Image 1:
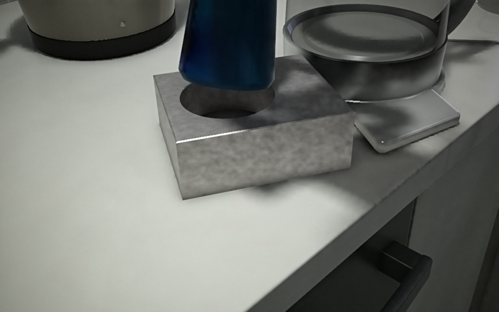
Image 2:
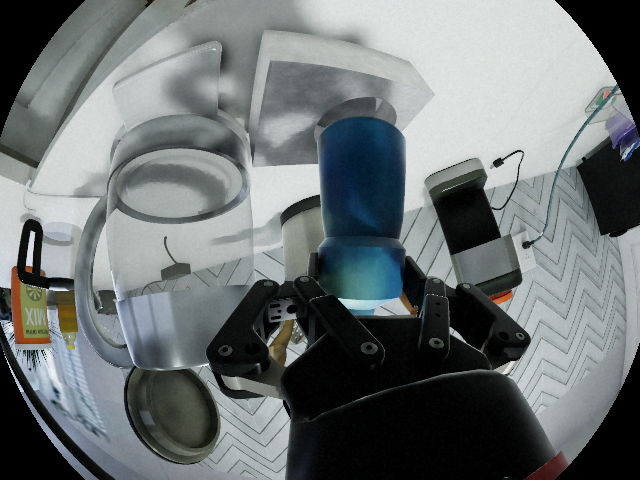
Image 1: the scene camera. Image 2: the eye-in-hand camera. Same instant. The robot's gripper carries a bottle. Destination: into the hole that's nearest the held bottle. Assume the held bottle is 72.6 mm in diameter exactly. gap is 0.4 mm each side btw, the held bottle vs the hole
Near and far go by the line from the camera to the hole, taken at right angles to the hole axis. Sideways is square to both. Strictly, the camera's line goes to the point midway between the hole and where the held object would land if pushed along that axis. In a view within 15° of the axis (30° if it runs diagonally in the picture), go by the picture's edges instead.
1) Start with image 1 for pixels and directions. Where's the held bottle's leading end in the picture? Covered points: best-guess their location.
(225, 80)
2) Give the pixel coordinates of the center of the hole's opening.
(227, 95)
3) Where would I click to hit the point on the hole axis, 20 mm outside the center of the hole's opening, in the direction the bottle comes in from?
(226, 71)
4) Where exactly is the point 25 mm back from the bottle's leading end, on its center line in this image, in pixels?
(229, 47)
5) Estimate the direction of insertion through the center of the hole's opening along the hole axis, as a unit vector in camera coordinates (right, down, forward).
[0.03, 0.83, 0.56]
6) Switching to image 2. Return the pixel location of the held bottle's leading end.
(361, 139)
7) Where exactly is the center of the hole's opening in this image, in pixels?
(356, 128)
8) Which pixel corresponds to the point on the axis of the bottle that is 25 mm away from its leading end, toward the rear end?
(362, 166)
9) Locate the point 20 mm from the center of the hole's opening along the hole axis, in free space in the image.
(364, 146)
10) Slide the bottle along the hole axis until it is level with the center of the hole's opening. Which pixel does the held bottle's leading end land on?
(357, 128)
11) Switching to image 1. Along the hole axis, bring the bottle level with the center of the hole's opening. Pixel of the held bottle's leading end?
(226, 95)
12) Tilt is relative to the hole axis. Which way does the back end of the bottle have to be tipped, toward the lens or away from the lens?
Toward the lens
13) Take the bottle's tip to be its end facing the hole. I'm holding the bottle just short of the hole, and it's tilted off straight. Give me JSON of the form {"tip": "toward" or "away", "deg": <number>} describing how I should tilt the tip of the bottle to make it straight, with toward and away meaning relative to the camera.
{"tip": "away", "deg": 15}
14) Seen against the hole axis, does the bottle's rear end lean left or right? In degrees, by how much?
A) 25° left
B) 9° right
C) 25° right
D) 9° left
B
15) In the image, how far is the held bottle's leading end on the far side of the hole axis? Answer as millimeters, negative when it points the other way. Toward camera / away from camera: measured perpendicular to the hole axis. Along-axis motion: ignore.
0
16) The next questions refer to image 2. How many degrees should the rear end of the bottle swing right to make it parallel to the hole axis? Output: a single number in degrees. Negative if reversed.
18
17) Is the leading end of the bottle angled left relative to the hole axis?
no
